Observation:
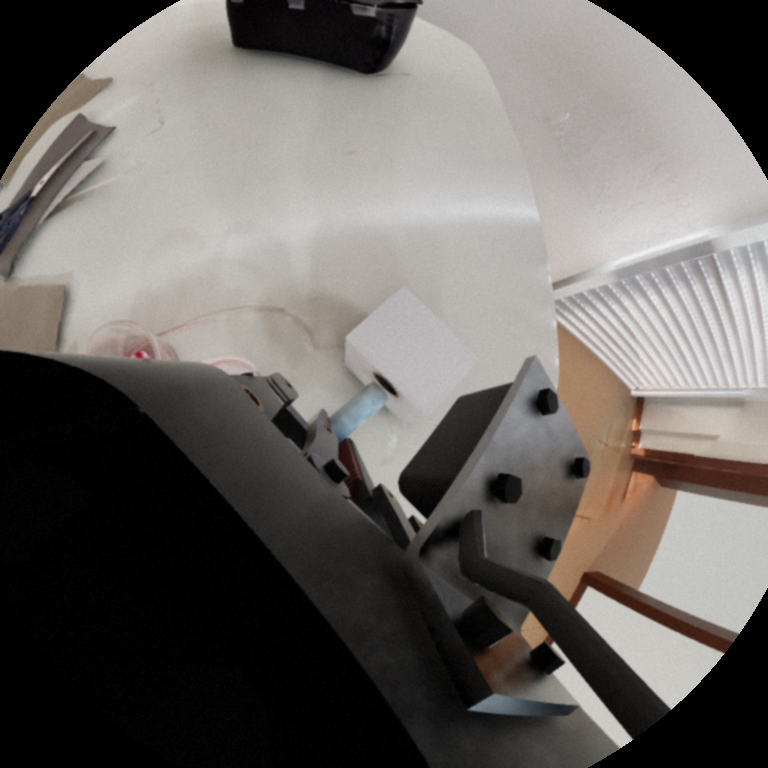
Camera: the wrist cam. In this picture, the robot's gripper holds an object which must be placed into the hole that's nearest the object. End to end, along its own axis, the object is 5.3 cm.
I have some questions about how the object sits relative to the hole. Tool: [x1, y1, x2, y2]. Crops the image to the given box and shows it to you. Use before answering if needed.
[300, 340, 410, 450]
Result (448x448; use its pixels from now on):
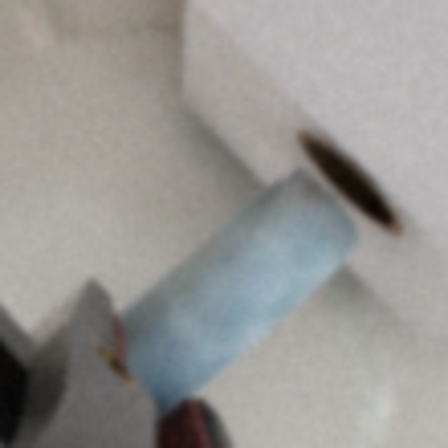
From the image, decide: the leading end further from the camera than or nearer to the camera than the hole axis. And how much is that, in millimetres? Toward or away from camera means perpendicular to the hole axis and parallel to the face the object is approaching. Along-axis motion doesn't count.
Can't tell exactly from this view: somewhere between 3.0 mm further and 15.0 mm further. I'd look again from closer, or from another side.
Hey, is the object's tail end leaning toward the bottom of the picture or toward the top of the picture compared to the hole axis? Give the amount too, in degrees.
up, 4°
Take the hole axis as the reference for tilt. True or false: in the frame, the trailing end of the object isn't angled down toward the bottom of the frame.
True
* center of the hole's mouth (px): [350, 183]
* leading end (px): [332, 201]
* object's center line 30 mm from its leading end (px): [178, 336]
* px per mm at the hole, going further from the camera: 1.5
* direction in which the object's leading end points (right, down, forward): [0.75, -0.65, 0.15]
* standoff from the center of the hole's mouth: 2.5 mm
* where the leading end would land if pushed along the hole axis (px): [344, 190]
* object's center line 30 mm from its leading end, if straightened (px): [187, 346]
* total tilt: 5°
